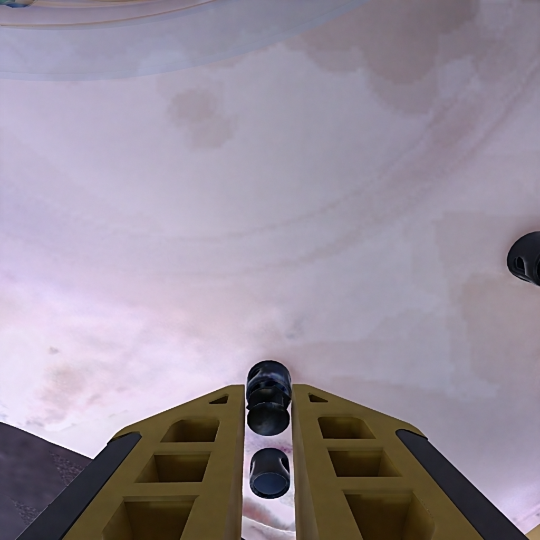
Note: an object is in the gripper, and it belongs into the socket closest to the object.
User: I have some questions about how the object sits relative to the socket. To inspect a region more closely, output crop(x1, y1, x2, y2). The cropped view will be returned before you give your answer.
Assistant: crop(210, 350, 320, 460)
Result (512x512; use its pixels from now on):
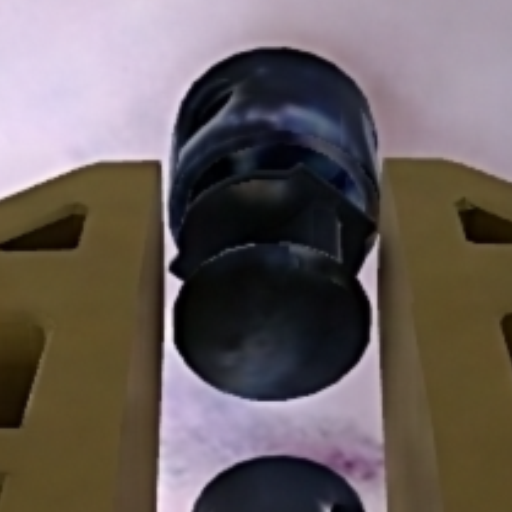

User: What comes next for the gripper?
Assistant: Tilt the object's back end 5° nearer to the camera, pivoting on its leading end. Move the object 3.1 mm further from the camera. Then push it straight in.
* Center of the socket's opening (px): x=275, y=220
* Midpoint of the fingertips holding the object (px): x=271, y=207
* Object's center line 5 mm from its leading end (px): x=271, y=300
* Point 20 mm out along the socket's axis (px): x=277, y=466
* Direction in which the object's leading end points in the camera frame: [-0.01, -0.39, 0.92]
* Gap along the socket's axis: 5.1 mm
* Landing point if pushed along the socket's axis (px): x=271, y=186
